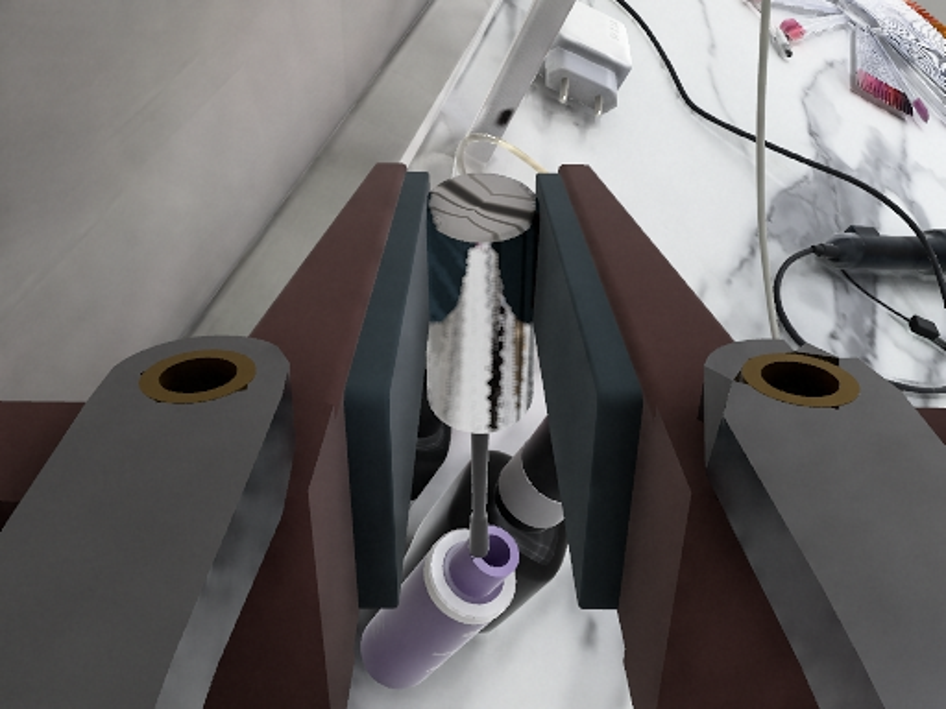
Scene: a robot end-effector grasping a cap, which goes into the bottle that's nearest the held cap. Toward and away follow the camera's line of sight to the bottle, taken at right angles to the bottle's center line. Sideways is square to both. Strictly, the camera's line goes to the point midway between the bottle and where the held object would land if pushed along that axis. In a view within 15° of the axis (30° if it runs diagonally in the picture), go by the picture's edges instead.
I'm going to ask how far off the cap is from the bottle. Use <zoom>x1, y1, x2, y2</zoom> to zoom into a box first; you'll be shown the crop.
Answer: <zoom>420, 430, 610, 620</zoom>
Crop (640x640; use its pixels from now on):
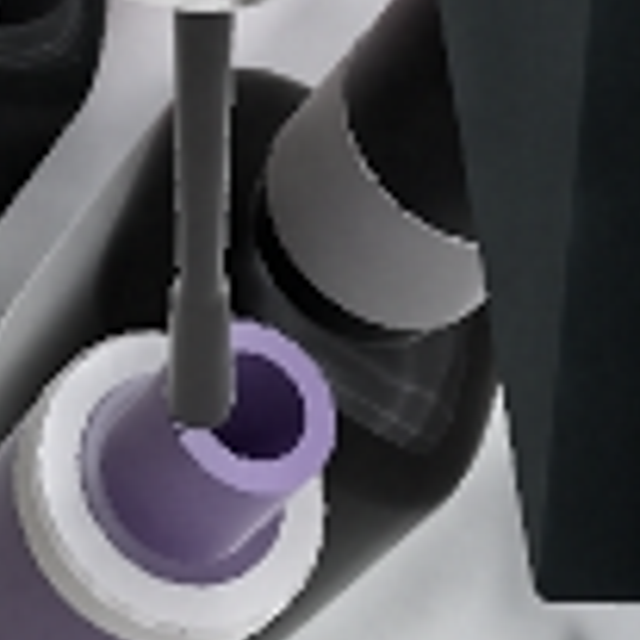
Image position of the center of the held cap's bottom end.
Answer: (200, 400)
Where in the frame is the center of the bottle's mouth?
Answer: (252, 405)
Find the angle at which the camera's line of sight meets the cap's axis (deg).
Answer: 30°
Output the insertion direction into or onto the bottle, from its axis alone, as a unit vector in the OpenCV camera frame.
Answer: [-0.39, 0.59, 0.71]
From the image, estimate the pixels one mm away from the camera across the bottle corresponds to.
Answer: 13.7
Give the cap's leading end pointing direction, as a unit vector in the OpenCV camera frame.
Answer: [0.00, 0.68, 0.73]
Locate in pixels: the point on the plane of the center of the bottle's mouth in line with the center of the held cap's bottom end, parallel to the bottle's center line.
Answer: (183, 417)
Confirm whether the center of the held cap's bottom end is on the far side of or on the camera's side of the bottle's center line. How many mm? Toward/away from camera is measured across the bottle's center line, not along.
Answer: Camera's side, 4.1 mm
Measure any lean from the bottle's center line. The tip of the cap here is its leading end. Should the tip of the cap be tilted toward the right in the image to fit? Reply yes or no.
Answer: no
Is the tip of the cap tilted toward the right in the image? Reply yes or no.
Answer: yes
